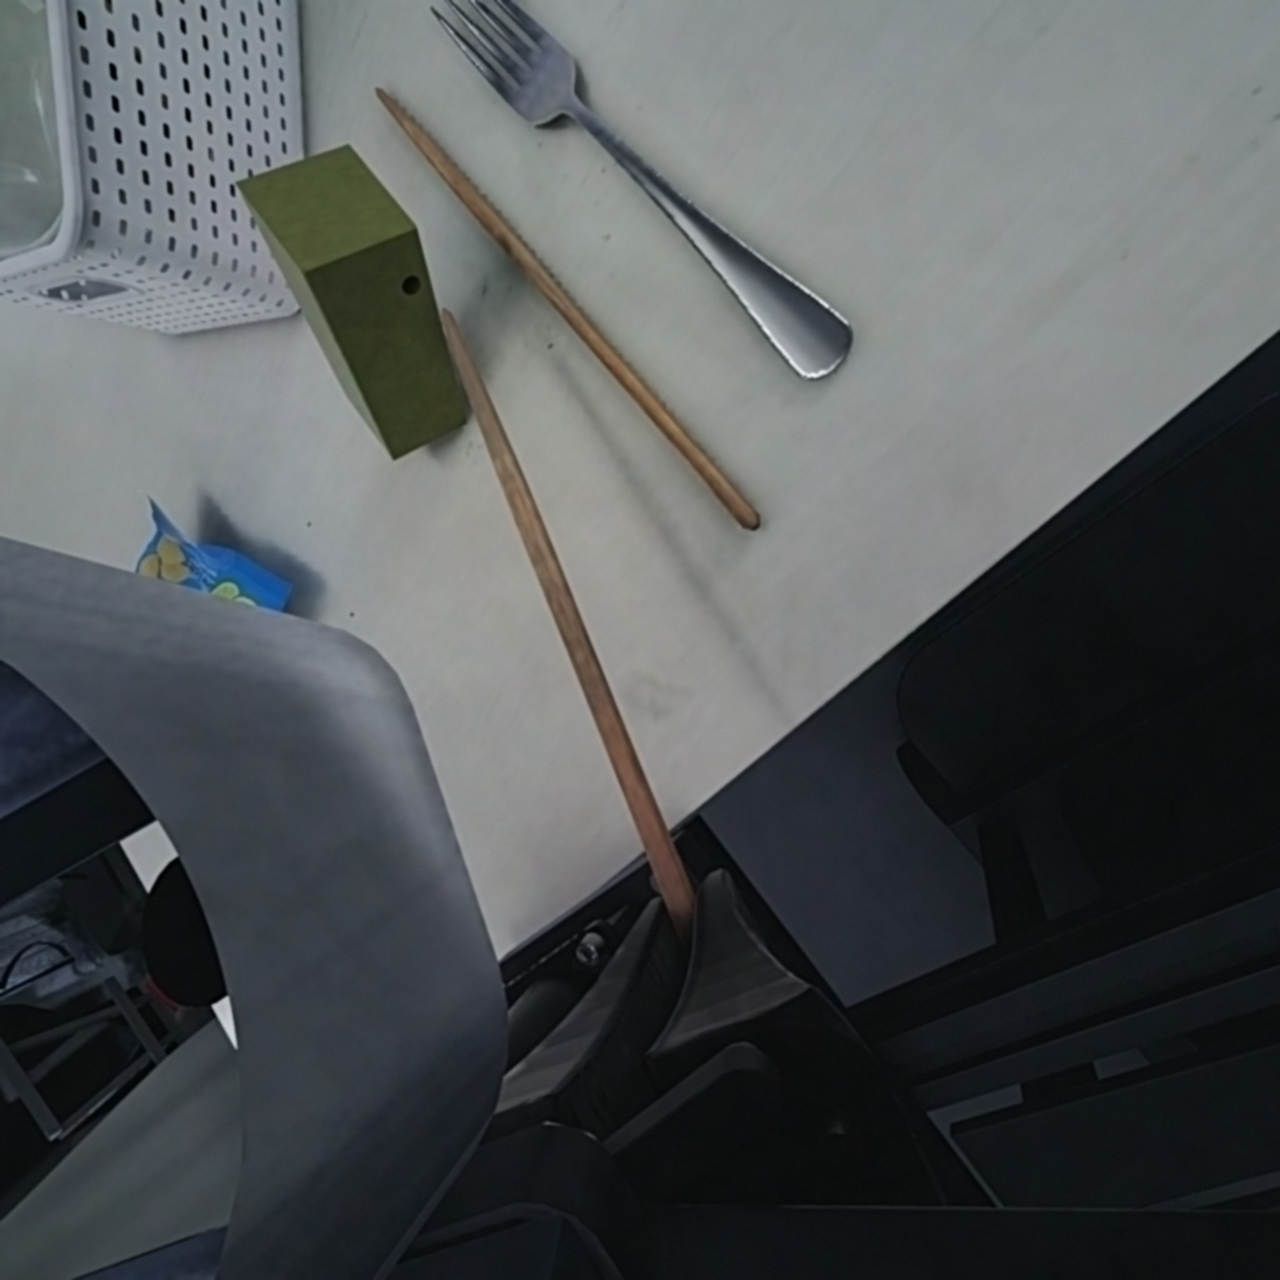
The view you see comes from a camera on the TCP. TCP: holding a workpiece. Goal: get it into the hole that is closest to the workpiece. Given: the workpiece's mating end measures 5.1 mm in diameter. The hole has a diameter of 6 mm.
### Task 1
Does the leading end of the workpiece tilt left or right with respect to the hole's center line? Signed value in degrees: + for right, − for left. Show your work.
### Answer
Leading end at (444, 309)
50 mm back along its center line: (492, 429)
If it were straight, that would be at (534, 421)
The difference has a component of 37.3 px left
At about 3.4 px/mm, that's 37.3 / 3.4 = 11.0 mm
Its back end leans asin(11.0 / 50) = 13° that way, so its leading end points right
=> 13
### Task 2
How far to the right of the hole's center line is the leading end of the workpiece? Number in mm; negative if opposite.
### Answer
3.3
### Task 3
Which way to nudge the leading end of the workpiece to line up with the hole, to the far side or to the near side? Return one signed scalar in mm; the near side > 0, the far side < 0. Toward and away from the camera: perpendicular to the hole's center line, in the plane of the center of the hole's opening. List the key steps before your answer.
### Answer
Leading end at (444, 309), hole at (411, 285)
Gap along the axis ≈ 8.8 mm
Pushed straight in, it lands at (429, 290)
Its miss has a component of 15.7 px to the far side
Scale that way ≈ 2.82 px/mm
Offset = 15.7 / 2.82 = 5.6 mm
=> 5.6
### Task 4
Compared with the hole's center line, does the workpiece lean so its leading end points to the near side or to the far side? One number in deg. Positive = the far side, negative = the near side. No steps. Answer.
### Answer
9
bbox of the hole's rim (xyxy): [402, 275, 420, 294]
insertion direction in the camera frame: [-0.60, -0.78, 0.18]
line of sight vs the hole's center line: 43°
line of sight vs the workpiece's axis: 39°
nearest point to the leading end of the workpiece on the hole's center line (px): (426, 304)
